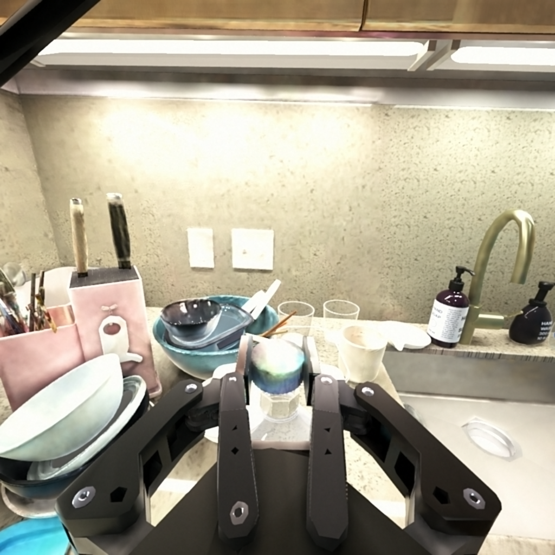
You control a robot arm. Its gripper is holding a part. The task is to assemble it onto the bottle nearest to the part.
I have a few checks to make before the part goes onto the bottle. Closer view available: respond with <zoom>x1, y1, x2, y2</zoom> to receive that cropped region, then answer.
<zoom>200, 320, 340, 460</zoom>
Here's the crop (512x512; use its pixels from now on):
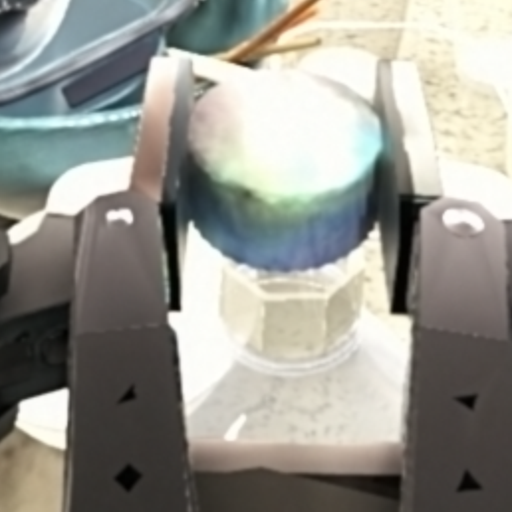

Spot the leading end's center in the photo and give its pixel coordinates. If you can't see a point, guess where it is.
(282, 196)

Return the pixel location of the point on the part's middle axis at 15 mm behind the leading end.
(286, 126)

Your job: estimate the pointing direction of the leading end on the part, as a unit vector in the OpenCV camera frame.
[-0.04, 0.92, 0.39]

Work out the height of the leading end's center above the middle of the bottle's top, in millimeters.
18.4 mm

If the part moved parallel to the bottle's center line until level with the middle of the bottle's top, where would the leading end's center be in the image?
(279, 281)

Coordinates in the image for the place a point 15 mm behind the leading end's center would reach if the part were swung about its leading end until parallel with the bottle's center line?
(286, 122)

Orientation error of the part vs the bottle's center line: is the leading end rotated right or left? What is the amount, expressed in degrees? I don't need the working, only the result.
0°

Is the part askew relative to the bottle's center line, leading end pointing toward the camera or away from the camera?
away

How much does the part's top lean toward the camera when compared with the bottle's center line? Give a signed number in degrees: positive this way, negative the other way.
4

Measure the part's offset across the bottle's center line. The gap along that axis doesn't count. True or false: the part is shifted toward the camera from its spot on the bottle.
True

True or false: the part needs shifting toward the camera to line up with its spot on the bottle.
False

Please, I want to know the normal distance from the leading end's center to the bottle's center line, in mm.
9.4 mm
